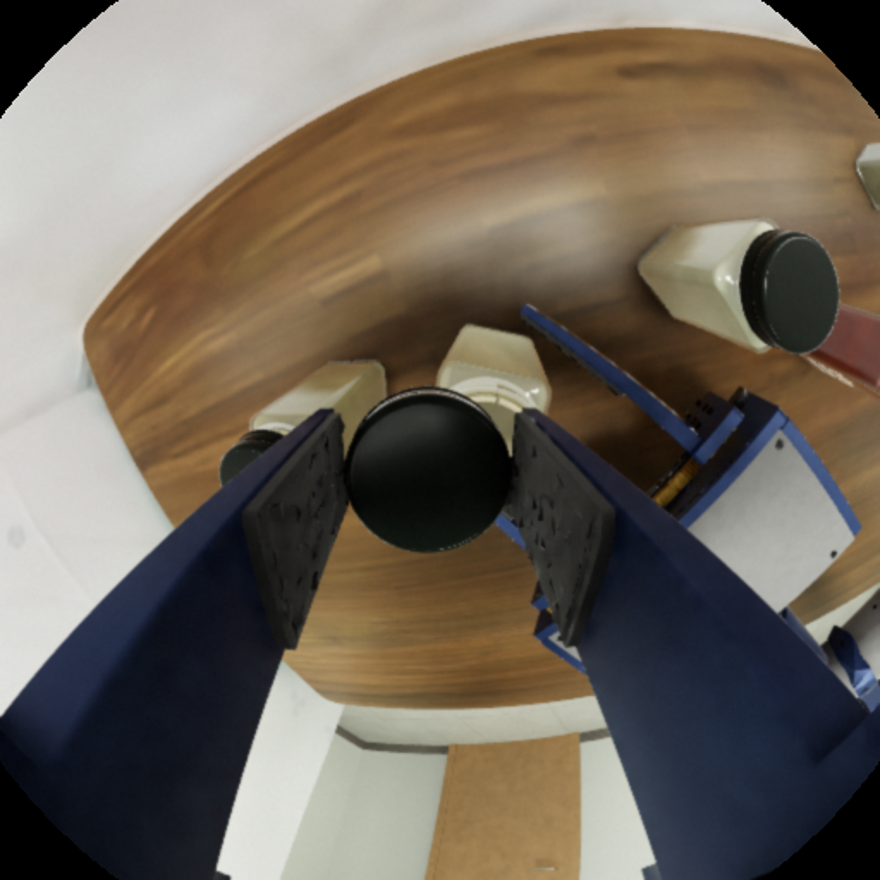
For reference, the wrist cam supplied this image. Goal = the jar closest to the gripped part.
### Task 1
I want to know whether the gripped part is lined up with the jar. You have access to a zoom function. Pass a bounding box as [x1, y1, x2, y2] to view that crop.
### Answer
[280, 240, 620, 580]
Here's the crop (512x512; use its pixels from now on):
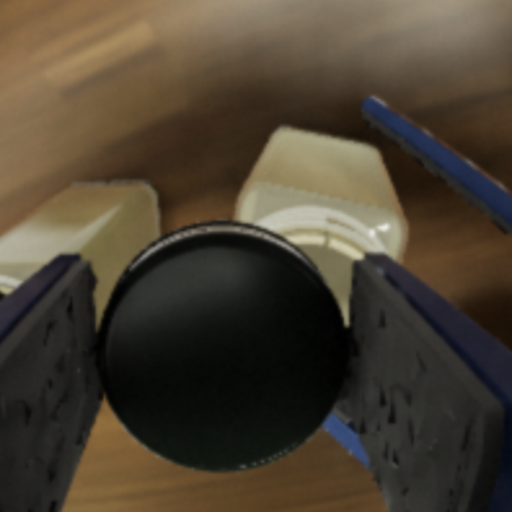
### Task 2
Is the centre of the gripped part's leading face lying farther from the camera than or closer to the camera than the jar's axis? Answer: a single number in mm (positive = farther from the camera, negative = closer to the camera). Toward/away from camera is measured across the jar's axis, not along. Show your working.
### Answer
Leading end at [221, 339], jar at [306, 317]
Gap along the axis ≈ 17.4 mm
Pushed straight on, it lands at [237, 295]
Its miss has a component of 6.3 px closer to the camera
Scale that way ≈ 4.4 px/mm
Offset = 6.3 / 4.4 = 1.4 mm
So: -1.4
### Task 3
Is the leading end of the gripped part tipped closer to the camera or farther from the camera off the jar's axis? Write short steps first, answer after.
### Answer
If it were straight, the gripped part would be seen about 32° from end-on
It's seen about 17° from end-on
Its back end leans 32 - 17 = 15° closer to the camera, so its leading end points farther from the camera
So: farther
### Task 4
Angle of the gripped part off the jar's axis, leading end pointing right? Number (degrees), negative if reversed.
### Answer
-9
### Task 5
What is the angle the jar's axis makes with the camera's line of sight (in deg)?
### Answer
28°
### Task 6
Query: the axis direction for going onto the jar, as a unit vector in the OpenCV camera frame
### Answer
[0.15, -0.45, 0.88]
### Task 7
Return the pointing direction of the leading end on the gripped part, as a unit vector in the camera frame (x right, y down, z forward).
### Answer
[-0.05, -0.23, 0.97]
